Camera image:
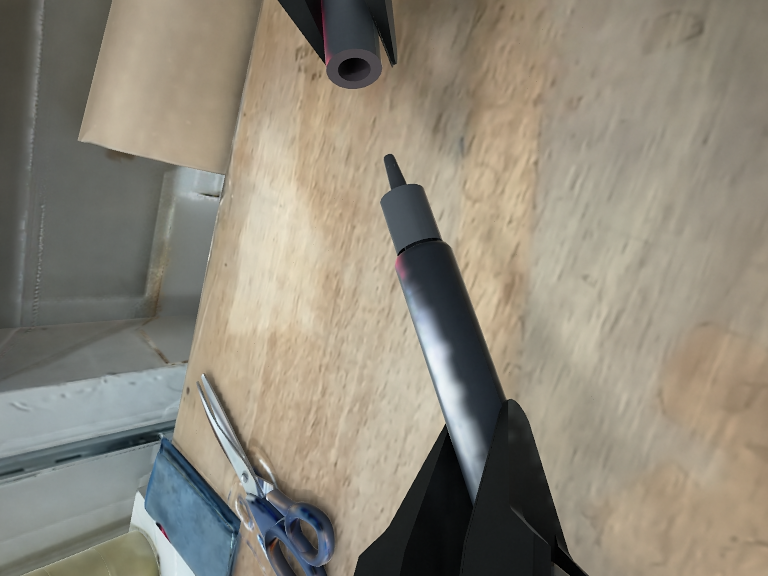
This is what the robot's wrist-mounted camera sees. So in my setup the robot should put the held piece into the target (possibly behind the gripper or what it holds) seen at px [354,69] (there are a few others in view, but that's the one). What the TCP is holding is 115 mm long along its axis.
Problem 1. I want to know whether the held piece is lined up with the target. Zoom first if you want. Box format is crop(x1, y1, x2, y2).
crop(230, 0, 550, 320)
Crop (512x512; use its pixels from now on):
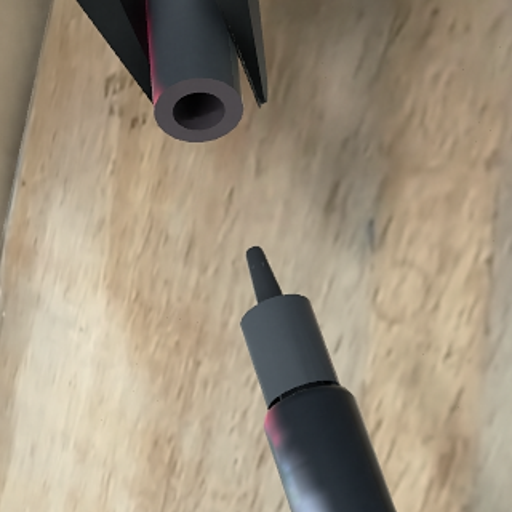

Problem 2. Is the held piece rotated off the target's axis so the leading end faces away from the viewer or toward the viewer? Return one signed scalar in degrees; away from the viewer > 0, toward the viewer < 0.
1

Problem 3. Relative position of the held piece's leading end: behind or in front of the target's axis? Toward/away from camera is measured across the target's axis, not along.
behind

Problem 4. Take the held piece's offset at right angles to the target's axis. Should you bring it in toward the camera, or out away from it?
In toward the camera

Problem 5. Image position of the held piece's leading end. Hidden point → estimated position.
(253, 250)

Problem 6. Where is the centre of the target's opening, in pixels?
(198, 111)

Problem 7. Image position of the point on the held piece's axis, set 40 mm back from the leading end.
(330, 474)

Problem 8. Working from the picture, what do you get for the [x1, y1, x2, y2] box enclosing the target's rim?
[172, 92, 225, 130]

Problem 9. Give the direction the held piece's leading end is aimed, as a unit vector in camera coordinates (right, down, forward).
[-0.28, -0.91, 0.31]

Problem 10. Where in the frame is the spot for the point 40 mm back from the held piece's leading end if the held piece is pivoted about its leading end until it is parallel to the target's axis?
(279, 485)

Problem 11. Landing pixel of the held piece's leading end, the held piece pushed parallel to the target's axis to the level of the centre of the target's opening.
(238, 114)

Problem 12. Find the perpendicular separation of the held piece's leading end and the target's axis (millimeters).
6.9 mm
